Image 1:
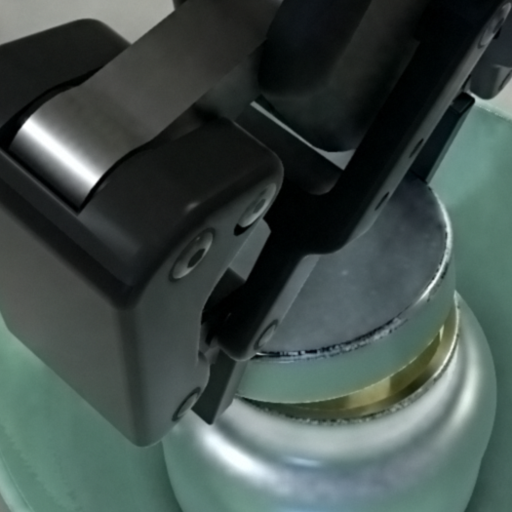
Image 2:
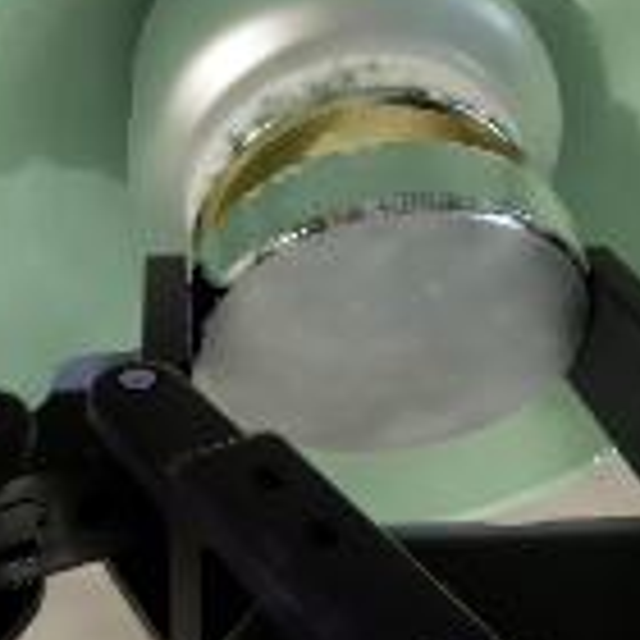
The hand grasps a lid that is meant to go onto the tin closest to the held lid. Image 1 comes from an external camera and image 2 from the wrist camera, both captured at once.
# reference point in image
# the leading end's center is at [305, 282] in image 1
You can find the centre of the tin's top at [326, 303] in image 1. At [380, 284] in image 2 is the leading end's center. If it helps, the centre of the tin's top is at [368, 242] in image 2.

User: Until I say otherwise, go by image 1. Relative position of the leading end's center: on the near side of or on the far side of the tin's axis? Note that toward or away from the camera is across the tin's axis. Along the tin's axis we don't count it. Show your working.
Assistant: Image 1: leading end at [305, 282], tin at [326, 303]
Image 2: leading end at [380, 284], tin at [368, 242]
Let g be the gap along the axis, d the offset away from image 1's camera, and s the offset to the right in image 1
s ≈ -4.7 mm
In image 1 it looks 4.4 mm out along the axis: 0.59 g + 0.81 d + 0.02 s = 4.4
In image 2 it looks -0.1 mm across the axis (right is positive): -0.96 d - 0.29 s = -0.1
Solving: g = 5.5 mm, d = 1.5 mm
So: Far side
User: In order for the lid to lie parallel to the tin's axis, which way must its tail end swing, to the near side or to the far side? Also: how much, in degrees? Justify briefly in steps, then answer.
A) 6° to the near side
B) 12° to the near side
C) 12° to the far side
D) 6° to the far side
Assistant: Leading end at [305, 282]
10 mm back along its center line: [299, 248]
If it were straight, that would be at [305, 252]
The difference has a component of 4.1 px to the far side
At about 3.73 px/mm, that's 4.1 / 3.73 = 1.1 mm
Its tail end leans asin(1.1 / 10) = 6° that way, so its leading end points to the near side
So: A
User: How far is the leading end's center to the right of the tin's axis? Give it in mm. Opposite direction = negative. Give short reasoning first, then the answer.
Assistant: Leading end at [305, 282], tin at [326, 303]
Gap along the axis ≈ 5.5 mm
Pushed straight on, it lands at [305, 297]
Its miss has a component of 21.3 px left
Scale that way ≈ 4.57 px/mm
Offset = 21.3 / 4.57 = 4.7 mm
So: -4.7
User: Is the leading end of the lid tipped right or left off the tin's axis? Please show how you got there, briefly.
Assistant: Leading end at [305, 282]
10 mm back along its center line: [299, 248]
If it were straight, that would be at [305, 252]
The difference has a component of 6.8 px left
At about 4.81 px/mm, that's 6.8 / 4.81 = 1.4 mm
Its tail end leans asin(1.4 / 10) = 8° that way, so its leading end points right
So: Right
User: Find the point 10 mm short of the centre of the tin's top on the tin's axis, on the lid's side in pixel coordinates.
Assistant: [327, 275]
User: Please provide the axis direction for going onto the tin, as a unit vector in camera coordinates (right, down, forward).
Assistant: [0.01, 0.69, 0.72]
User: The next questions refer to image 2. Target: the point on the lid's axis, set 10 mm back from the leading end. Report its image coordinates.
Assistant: [390, 331]
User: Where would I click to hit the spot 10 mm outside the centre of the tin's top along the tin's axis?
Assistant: [379, 279]
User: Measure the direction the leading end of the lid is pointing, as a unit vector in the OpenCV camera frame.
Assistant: [-0.05, -0.72, 0.70]
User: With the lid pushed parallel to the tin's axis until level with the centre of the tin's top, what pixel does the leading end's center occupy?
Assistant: [374, 263]
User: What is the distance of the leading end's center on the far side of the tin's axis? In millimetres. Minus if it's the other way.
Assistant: +4.9
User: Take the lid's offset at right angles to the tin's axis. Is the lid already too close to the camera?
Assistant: No
